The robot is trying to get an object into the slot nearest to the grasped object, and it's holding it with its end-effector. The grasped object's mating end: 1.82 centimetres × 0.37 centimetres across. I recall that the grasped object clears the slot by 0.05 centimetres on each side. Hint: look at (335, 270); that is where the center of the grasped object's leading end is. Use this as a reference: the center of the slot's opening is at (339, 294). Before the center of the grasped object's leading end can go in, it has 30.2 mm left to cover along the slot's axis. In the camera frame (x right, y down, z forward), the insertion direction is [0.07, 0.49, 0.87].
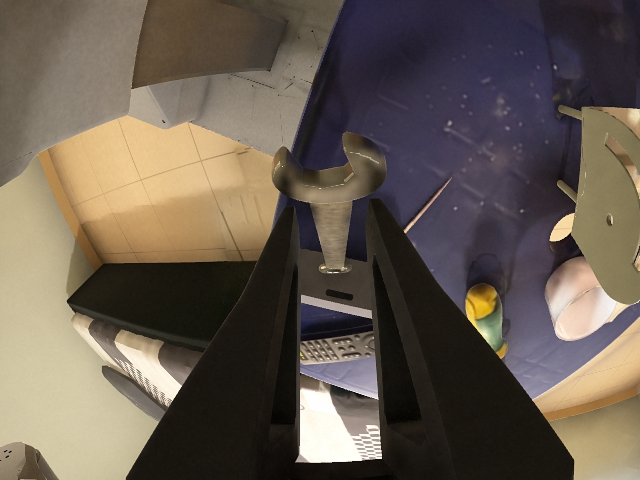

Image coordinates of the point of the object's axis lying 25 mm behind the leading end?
(334, 262)
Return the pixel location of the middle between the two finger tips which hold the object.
(331, 215)
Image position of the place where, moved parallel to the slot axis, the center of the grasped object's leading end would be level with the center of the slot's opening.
(336, 288)
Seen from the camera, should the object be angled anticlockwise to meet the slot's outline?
No
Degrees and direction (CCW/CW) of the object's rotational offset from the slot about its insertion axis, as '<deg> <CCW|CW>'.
16 CCW
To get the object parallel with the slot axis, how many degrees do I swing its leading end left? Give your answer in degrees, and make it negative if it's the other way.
0
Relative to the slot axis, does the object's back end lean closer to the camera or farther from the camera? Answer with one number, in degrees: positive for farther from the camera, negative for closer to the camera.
-14
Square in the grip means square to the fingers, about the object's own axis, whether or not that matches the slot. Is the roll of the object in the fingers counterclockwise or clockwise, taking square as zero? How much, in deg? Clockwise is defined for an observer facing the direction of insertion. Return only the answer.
0°
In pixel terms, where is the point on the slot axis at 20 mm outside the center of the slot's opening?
(339, 284)
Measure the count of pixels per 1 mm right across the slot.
1.5
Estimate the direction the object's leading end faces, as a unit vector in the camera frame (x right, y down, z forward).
[0.06, 0.27, 0.96]
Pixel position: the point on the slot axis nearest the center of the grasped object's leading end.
(339, 278)
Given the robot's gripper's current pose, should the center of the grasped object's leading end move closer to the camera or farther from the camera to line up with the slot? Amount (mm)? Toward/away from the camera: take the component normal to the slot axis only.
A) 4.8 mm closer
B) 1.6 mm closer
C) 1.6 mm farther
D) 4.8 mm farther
A
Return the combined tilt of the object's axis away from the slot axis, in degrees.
14
